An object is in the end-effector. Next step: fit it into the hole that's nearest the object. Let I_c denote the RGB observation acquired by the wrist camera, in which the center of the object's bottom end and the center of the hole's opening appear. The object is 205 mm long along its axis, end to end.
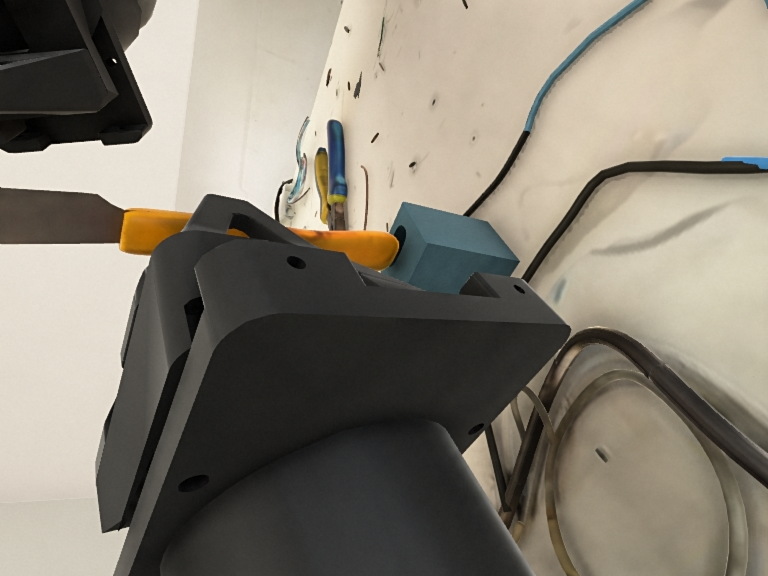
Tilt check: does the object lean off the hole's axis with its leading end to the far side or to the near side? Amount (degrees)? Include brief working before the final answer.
If it were straight, the object would be seen about 65° from end-on
It's seen about 47° from end-on
Its tail end leans 65 - 47 = 18° to the near side, so its leading end points to the far side
Answer: 18° to the far side
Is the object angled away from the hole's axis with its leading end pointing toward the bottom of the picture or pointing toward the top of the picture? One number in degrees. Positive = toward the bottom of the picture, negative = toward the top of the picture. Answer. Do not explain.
-4
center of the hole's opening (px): (395, 246)
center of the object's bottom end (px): (391, 253)
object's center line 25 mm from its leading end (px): (345, 249)
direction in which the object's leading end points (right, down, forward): [0.75, 0.00, 0.67]
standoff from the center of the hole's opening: 1.3 mm
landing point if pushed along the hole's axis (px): (394, 253)
